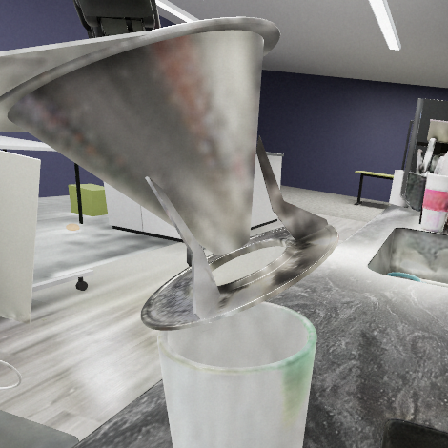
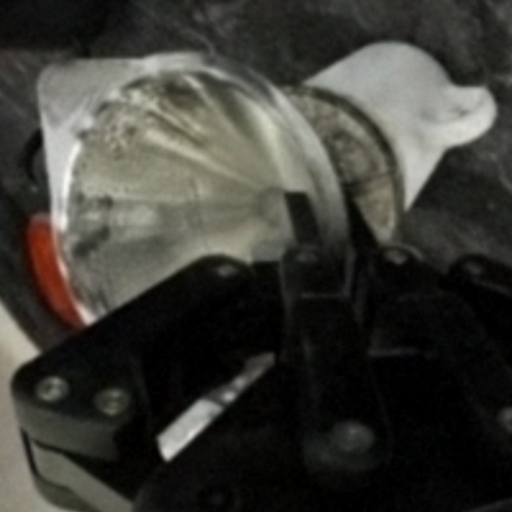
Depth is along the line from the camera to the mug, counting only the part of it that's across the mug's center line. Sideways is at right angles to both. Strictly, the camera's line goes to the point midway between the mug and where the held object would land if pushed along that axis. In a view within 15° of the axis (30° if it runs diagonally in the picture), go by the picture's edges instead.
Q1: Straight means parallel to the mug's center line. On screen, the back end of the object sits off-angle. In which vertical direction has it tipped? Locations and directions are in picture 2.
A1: Up
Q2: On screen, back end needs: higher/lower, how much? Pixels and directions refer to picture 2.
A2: Lower, 11°
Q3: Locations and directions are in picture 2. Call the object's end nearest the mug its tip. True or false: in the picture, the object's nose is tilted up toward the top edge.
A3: False
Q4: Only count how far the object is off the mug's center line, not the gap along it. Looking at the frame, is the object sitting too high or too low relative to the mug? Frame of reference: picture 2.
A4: Too high
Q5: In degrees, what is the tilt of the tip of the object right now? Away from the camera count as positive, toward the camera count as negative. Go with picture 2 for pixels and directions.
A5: +24°
